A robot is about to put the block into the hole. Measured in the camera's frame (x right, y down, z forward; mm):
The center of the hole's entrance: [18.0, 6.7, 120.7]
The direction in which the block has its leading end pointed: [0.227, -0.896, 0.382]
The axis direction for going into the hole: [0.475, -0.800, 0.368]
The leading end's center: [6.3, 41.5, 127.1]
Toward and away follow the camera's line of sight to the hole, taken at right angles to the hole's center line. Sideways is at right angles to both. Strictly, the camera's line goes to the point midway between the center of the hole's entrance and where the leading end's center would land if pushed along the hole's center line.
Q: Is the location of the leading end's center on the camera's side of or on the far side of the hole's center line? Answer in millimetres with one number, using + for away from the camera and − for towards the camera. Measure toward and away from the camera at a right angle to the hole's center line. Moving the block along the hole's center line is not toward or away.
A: 20

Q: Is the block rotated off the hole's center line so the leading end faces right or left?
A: Left

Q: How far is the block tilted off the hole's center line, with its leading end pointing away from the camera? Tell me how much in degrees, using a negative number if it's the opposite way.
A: -1

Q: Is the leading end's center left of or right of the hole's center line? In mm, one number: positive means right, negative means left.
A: 4
